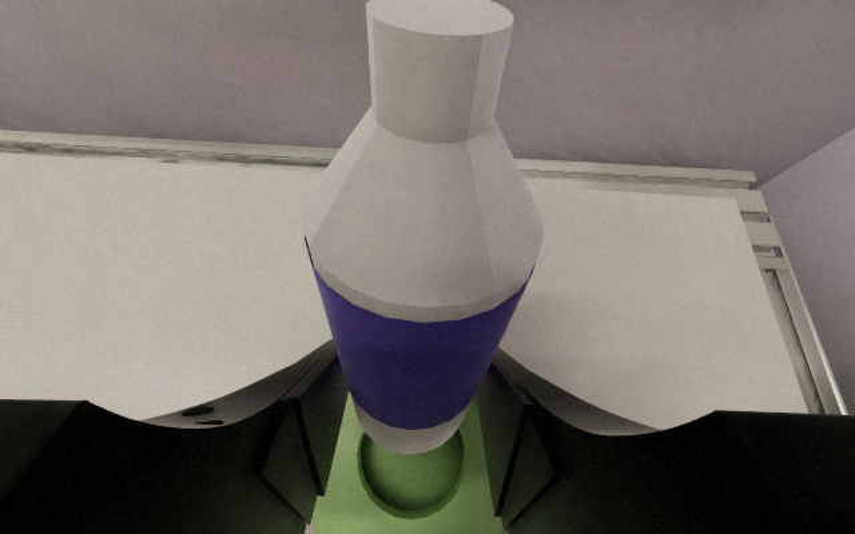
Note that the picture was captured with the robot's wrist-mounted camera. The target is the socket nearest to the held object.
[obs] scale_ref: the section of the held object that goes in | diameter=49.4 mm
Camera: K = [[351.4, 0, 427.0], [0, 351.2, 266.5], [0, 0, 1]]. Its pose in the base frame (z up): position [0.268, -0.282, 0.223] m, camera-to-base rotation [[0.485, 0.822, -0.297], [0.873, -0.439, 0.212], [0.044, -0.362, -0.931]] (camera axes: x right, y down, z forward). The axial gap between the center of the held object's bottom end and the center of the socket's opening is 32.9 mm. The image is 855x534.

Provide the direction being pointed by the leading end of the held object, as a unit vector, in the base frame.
[0.27, -0.17, -0.95]
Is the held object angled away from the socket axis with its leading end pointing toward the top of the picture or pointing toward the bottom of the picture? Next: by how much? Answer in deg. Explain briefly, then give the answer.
Leading end at (411, 391)
50 mm back along its center line: (415, 335)
If it were straight, that would be at (411, 386)
The difference has a component of 51.7 px toward the top of the picture
At about 3.23 px/mm, that's 51.7 / 3.23 = 16.0 mm
Its tail end leans asin(16.0 / 50) = 19° that way, so its leading end points toward the bottom of the picture
So: 19° down
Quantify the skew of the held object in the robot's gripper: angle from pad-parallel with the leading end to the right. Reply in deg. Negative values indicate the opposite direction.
-1
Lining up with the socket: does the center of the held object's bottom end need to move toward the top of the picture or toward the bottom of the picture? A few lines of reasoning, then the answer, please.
Leading end at (411, 391), socket at (412, 453)
Gap along the axis ≈ 32.9 mm
Pushed straight in, it lands at (411, 393)
Its miss has a component of 60.4 px toward the top of the picture
Scale that way ≈ 2.14 px/mm
Offset = 60.4 / 2.14 = 28.2 mm
So: Down
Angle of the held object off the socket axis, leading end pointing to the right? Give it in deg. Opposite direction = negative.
-1
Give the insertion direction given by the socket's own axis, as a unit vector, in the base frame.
[0.00, 0.00, -1.00]
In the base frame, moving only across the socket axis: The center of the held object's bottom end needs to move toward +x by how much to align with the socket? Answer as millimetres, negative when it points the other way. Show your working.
Move to the right ≈ 1.1 mm, along [0.49, 0.87, 0.00]
Move toward the bottom of the picture ≈ 28.3 mm, along [0.87, -0.49, 0.00]
x: 1.1 × 0.49 + 28.3 × 0.87 = 25.2 mm
So: +25.2
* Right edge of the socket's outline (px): (467, 453)
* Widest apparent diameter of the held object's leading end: 115 px
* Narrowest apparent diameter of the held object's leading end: 113 px
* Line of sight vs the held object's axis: 20°
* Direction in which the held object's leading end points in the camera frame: [-0.06, 0.64, 0.77]
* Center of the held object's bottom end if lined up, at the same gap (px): (412, 464)
